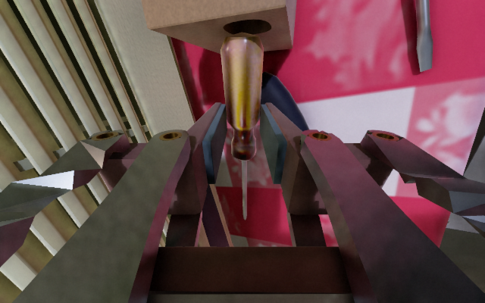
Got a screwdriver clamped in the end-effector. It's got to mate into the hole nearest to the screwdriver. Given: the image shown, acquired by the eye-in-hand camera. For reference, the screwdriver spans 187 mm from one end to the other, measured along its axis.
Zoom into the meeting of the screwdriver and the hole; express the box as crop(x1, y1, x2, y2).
crop(140, 0, 330, 190)
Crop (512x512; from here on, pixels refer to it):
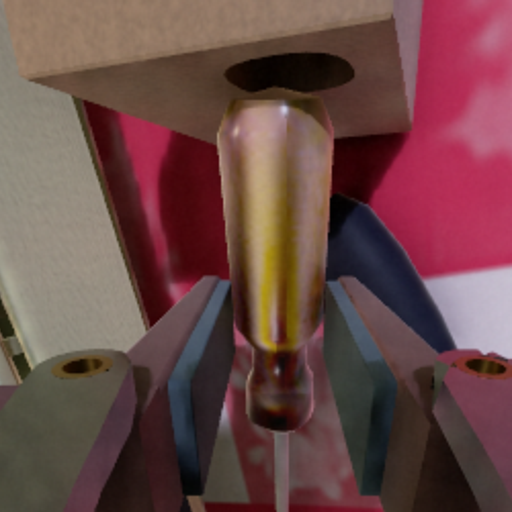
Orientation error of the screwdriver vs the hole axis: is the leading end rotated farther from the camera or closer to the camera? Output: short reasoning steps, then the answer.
If it were straight, the screwdriver would be seen about 76° from end-on
It's seen about 90° from end-on
Its back end leans 90 - 76 = 14° farther from the camera, so its leading end points closer to the camera
Answer: Closer
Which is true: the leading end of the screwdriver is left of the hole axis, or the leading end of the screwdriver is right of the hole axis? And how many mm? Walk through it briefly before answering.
Leading end at x=275, y=86, hole at x=290, y=76
Gap along the axis ≈ 1.1 mm
Pushed straight in, it lands at x=275, y=79
Its miss has a component of 15.0 px left
Scale that way ≈ 5.24 px/mm
Offset = 15.0 / 5.24 = 2.9 mm
Answer: 2.9 mm left
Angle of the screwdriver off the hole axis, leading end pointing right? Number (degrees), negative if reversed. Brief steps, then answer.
Leading end at x=275, y=86
50 mm back along its center line: x=279, y=322
If it were straight, that would be at x=281, y=338
The difference has a component of 2.6 px left
At about 3.93 px/mm, that's 2.6 / 3.93 = 0.7 mm
Its back end leans asin(0.7 / 50) = 1° that way, so its leading end points right
Answer: +1
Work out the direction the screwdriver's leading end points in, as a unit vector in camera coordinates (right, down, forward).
[-0.02, -0.79, -0.61]
